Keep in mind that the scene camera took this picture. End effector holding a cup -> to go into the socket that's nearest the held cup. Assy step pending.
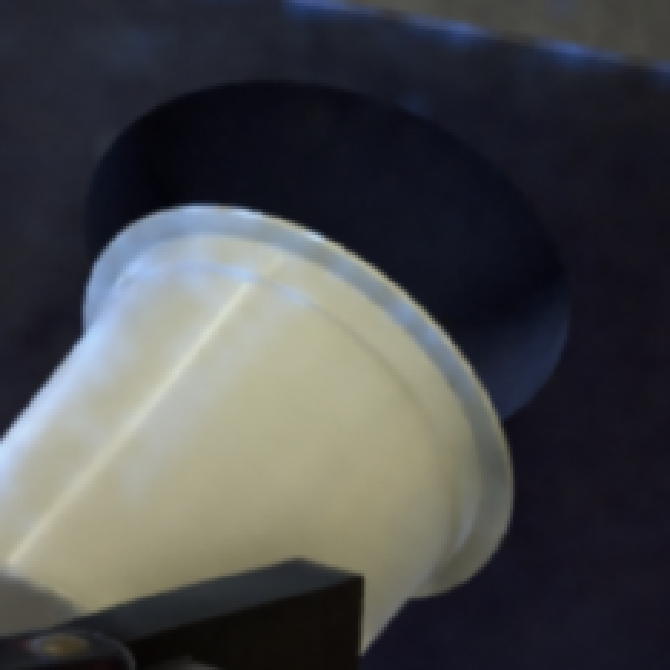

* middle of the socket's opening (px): (324, 271)
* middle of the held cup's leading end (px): (296, 404)
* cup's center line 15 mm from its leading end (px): (217, 502)
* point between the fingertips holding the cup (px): (149, 614)
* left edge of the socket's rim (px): (85, 187)
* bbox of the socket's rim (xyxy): [83, 80, 568, 450]
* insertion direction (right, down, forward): [0.26, -0.71, 0.66]
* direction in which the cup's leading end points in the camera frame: [0.51, -0.62, 0.59]
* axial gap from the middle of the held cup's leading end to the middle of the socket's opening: 14.9 mm
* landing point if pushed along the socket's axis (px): (334, 298)
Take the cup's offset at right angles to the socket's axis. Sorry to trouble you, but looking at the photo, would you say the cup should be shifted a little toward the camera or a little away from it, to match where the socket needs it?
toward
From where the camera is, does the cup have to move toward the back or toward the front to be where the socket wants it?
front
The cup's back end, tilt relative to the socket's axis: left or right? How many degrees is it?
15° left
